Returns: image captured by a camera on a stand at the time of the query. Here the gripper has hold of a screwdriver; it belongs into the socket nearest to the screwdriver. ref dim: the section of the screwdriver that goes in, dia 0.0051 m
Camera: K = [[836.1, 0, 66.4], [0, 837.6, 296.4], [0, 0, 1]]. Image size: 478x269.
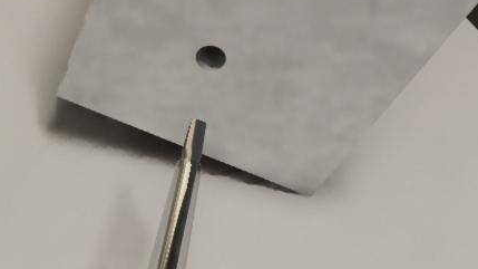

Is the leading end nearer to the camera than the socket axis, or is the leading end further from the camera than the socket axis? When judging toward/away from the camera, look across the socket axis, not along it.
nearer
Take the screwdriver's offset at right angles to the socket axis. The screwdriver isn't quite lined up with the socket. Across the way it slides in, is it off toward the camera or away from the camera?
toward
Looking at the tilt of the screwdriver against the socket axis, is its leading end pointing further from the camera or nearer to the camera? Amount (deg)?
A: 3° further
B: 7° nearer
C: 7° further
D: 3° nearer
C
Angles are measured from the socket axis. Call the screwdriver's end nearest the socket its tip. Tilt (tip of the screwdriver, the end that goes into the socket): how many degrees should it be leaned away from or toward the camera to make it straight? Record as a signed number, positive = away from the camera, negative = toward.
-7°
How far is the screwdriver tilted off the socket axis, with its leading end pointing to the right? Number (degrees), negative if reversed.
0
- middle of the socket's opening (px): (210, 58)
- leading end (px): (198, 120)
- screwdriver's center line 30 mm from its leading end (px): (174, 232)
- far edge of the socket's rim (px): (208, 70)
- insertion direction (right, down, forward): [0.24, -0.80, 0.55]
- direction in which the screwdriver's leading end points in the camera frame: [0.23, -0.72, 0.66]
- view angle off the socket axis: 39°
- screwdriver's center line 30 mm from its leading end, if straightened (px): (170, 249)
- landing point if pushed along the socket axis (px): (214, 52)
